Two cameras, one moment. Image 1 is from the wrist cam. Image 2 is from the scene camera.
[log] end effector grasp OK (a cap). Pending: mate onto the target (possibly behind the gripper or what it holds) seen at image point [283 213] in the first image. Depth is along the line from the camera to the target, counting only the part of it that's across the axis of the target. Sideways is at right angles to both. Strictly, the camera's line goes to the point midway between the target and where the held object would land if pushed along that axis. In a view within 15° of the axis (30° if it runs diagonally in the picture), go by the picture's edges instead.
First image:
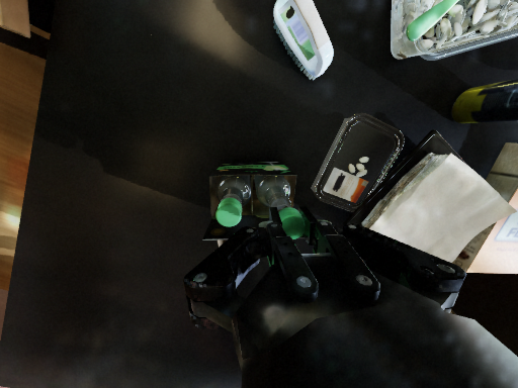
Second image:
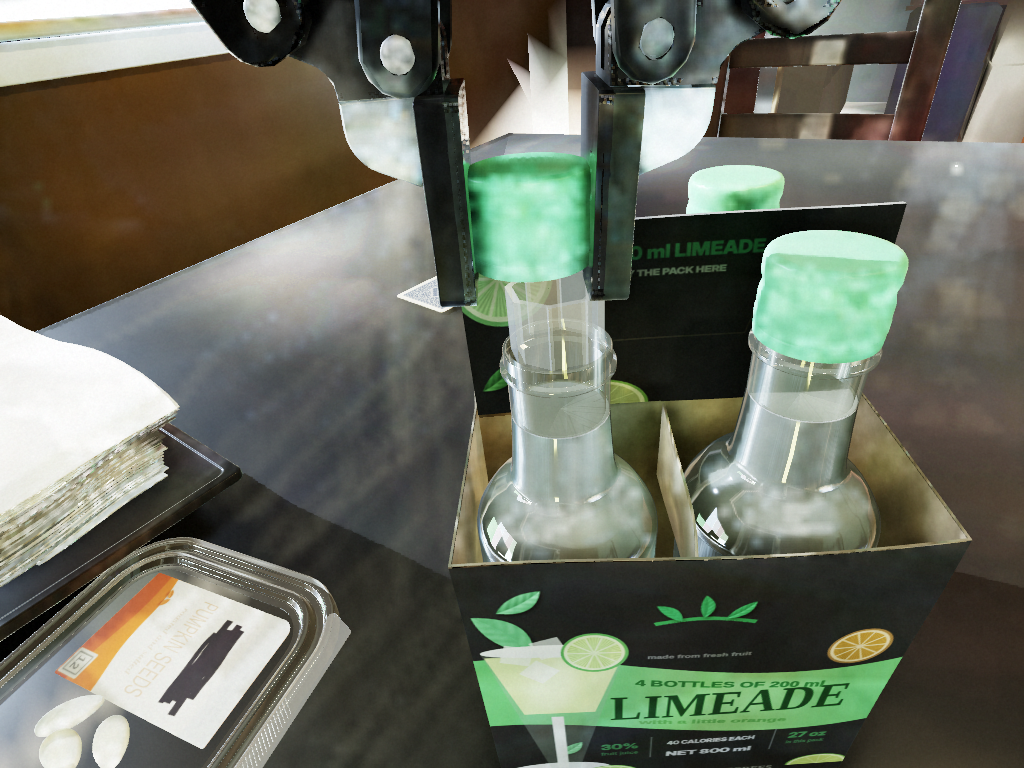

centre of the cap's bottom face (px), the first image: x=288, y=218
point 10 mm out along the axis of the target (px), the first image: x=285, y=217
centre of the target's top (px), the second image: x=553, y=285
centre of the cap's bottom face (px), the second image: x=531, y=259
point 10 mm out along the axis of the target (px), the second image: x=551, y=238
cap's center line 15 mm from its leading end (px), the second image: x=528, y=184
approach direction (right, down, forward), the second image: [0.09, 0.83, 0.56]
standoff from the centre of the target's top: 0.45 cm
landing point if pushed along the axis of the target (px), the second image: x=533, y=279
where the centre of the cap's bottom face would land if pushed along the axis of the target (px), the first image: x=287, y=216

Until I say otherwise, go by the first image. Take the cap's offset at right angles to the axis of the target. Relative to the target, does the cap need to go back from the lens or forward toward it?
Forward toward the lens, 5.4 mm.

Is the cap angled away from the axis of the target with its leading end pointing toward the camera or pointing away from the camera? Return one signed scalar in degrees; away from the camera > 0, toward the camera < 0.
0

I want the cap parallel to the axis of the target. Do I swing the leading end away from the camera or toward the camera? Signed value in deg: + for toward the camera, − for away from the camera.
0

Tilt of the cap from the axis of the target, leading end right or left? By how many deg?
right, 2°

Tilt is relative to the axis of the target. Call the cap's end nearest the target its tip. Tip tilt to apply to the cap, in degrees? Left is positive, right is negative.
+2°
